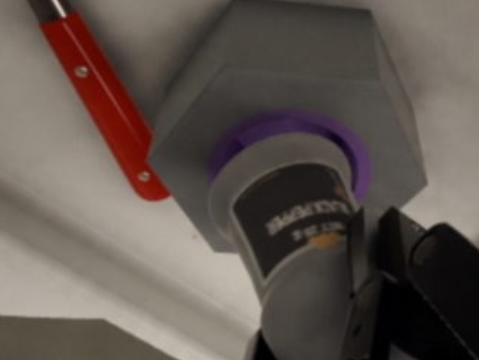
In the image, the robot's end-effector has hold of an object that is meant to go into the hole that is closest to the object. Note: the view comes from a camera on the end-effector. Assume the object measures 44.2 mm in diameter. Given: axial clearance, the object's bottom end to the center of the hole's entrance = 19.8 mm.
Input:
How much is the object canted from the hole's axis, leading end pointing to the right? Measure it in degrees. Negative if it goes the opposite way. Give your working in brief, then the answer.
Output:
Leading end at (279, 189)
50 mm back along its center line: (339, 319)
If it were straight, that would be at (274, 324)
The difference has a component of 65.5 px to the right
At about 3.97 px/mm, that's 65.5 / 3.97 = 16.5 mm
Its rear end leans asin(16.5 / 50) = 19° that way, so its leading end points to the left
Answer: -19
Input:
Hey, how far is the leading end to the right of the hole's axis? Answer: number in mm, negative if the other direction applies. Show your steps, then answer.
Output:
Leading end at (279, 189), hole at (289, 174)
Gap along the axis ≈ 19.8 mm
Pushed straight in, it lands at (281, 147)
Its miss has a component of 9.0 px to the left
Scale that way ≈ 3.05 px/mm
Offset = 9.0 / 3.05 = 3.0 mm
Answer: -3.0
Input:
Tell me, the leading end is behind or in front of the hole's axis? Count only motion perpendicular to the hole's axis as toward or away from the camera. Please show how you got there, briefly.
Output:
Leading end at (279, 189), hole at (289, 174)
Gap along the axis ≈ 19.8 mm
Pushed straight in, it lands at (281, 147)
Its miss has a component of 26.8 px toward the viewer
Scale that way ≈ 2.32 px/mm
Offset = 26.8 / 2.32 = 11.6 mm
Answer: in front
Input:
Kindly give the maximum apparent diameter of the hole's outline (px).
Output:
138
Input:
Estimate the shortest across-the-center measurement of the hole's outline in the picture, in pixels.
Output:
104
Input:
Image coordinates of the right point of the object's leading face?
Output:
(347, 174)
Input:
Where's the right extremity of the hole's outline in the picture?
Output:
(358, 176)
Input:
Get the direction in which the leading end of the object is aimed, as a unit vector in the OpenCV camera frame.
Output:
[-0.35, -0.61, 0.70]
